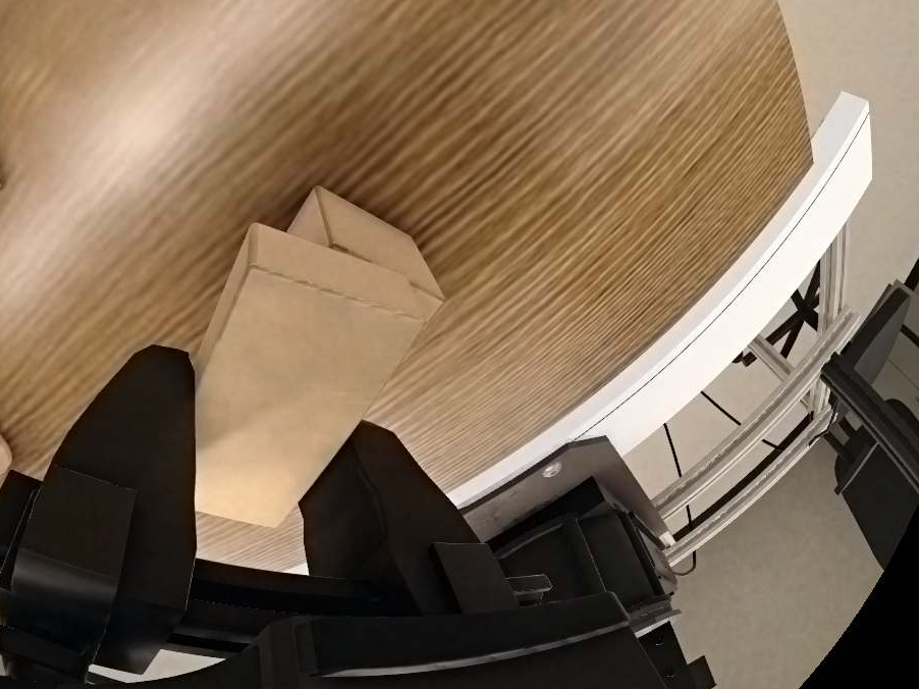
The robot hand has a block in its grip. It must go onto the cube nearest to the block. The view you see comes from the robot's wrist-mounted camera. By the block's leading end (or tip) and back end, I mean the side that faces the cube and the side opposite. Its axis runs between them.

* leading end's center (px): (266, 379)
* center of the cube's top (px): (352, 328)
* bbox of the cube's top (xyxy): [254, 240, 450, 397]
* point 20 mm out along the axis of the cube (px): (368, 396)
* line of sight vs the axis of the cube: 38.3°
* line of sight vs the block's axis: 42.4°
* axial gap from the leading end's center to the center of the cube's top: 10.4 mm
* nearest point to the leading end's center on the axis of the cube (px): (360, 361)
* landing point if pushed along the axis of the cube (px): (266, 345)
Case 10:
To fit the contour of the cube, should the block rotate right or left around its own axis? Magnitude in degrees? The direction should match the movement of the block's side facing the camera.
right, 7.2°
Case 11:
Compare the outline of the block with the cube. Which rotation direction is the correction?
Clockwise
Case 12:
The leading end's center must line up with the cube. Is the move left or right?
right
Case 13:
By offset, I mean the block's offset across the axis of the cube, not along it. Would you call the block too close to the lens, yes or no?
No
